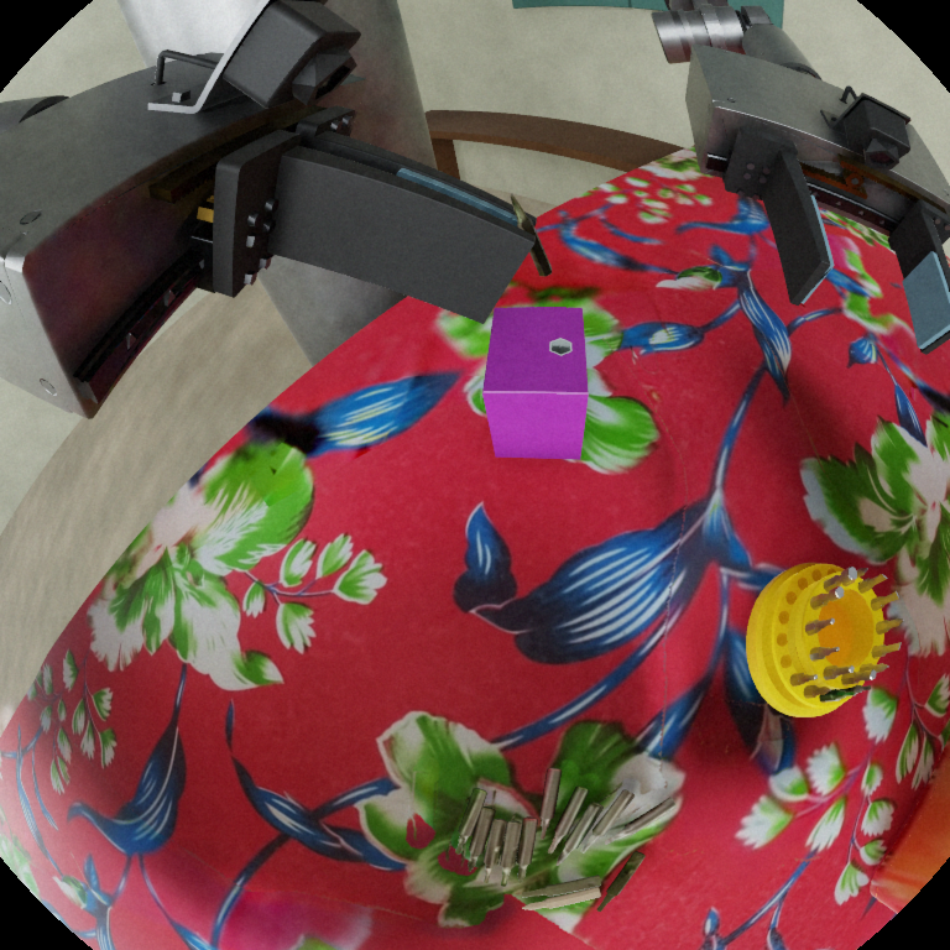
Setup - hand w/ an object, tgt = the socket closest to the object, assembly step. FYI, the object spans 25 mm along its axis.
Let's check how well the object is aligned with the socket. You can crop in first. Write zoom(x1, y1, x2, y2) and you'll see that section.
zoom(420, 140, 680, 400)
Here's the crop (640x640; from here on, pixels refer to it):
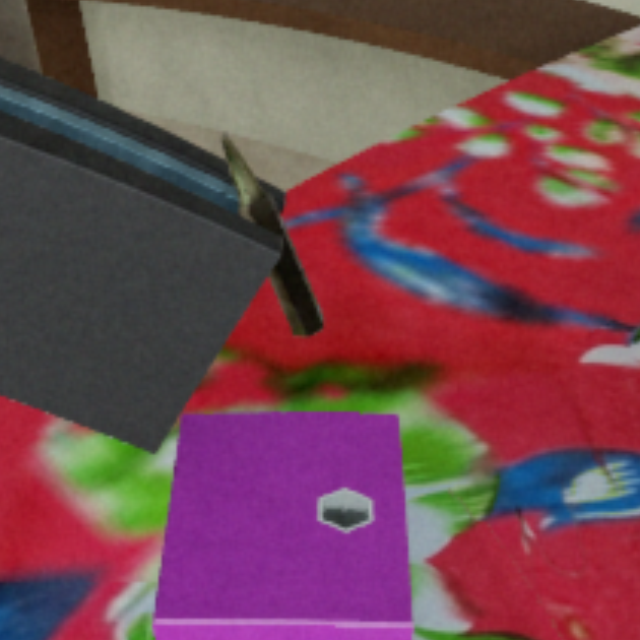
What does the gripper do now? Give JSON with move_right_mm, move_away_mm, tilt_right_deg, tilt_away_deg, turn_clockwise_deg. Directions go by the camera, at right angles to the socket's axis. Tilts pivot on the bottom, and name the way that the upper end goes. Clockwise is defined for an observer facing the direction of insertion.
{"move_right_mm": 4.0, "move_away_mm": 2.4, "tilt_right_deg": 18, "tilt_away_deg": -6, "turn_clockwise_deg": 0}
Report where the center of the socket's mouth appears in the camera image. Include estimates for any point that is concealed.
(345, 509)
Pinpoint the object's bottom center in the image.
(310, 328)
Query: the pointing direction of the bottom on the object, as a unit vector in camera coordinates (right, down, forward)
[0.43, 0.54, 0.72]
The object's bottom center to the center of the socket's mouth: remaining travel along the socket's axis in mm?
31.5 mm
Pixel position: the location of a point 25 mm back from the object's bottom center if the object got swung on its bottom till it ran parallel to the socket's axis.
(299, 130)
